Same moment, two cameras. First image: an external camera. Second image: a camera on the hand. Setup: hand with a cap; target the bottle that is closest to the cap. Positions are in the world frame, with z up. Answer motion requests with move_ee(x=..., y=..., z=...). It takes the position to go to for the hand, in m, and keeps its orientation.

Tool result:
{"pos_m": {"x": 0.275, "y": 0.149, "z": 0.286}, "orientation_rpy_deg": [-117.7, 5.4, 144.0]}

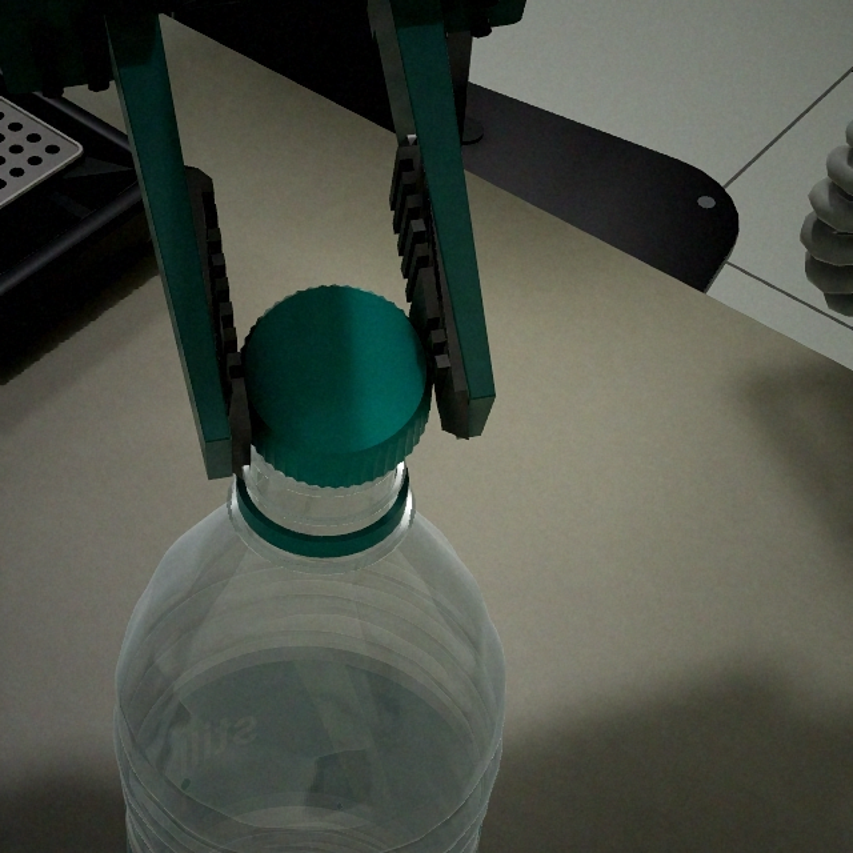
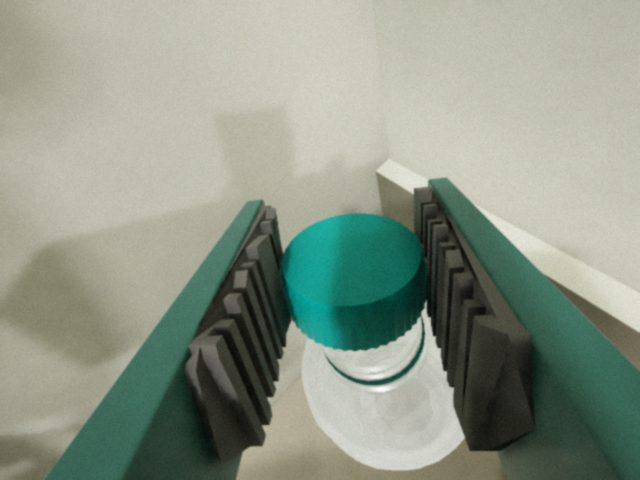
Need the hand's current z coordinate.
0.286 m
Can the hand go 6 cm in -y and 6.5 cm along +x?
move_ee(x=0.340, y=0.089, z=0.286)
